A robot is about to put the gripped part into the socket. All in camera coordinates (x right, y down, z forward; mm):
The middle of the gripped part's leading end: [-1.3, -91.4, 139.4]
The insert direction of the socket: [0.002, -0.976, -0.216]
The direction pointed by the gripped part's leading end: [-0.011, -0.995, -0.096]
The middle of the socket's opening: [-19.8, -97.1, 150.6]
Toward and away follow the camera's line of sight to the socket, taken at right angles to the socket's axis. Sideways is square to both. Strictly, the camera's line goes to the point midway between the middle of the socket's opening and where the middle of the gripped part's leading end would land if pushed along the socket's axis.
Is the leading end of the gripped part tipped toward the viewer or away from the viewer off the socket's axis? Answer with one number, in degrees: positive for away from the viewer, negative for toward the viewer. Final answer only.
7
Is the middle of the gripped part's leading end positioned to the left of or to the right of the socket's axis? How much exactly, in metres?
right, 0.0177 m
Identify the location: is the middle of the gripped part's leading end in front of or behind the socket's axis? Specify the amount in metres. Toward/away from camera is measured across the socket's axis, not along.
in front, 0.0134 m
